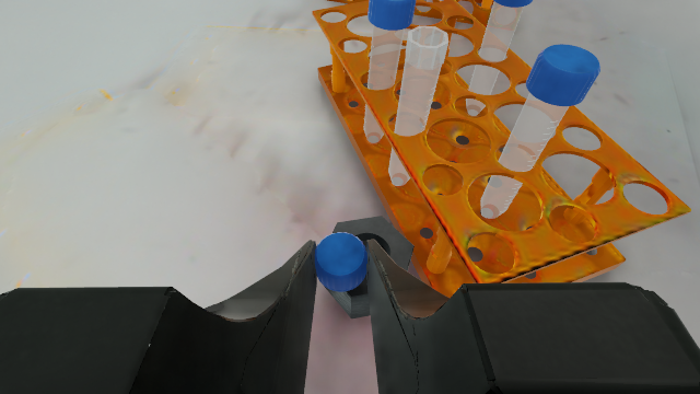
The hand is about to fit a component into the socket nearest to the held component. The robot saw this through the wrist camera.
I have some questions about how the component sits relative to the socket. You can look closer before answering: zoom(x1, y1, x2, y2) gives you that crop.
zoom(230, 190, 420, 380)
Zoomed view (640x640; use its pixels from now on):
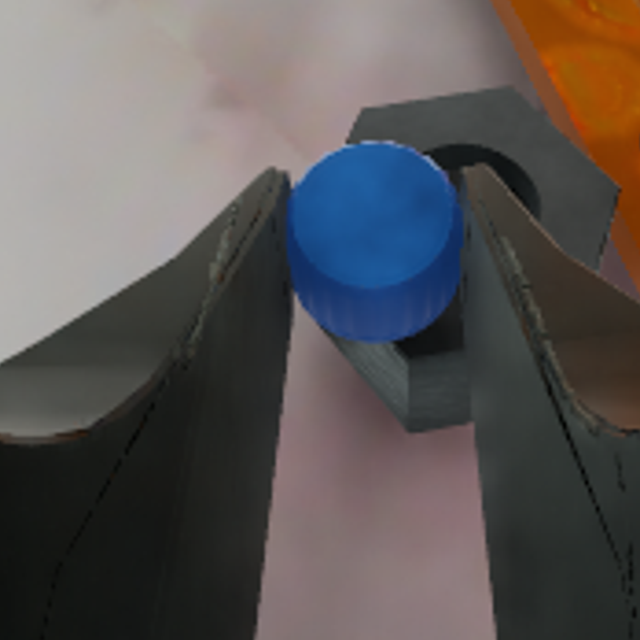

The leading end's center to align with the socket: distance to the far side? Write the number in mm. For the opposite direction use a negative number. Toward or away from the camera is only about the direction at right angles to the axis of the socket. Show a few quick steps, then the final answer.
Leading end at [375, 259], socket at [463, 212]
Gap along the axis ≈ 14.6 mm
Pushed straight in, it lands at [379, 308]
Its miss has a component of 96.0 px to the near side
Scale that way ≈ 6.71 px/mm
Offset = 96.0 / 6.71 = 14.3 mm
=> +14.3

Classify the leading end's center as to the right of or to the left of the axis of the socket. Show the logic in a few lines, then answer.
Leading end at [375, 259], socket at [463, 212]
Gap along the axis ≈ 14.6 mm
Pushed straight in, it lands at [379, 308]
Its miss has a component of 84.4 px left
Scale that way ≈ 7.27 px/mm
Offset = 84.4 / 7.27 = 11.6 mm
=> left

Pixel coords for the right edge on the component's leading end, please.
[461, 259]

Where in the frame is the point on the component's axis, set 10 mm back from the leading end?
[373, 222]

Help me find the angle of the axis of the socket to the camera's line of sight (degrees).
28°

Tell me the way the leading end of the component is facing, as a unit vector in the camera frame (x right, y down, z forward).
[0.01, 0.59, 0.80]

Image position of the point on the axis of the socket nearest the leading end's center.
[466, 159]

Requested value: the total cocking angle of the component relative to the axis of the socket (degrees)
0°
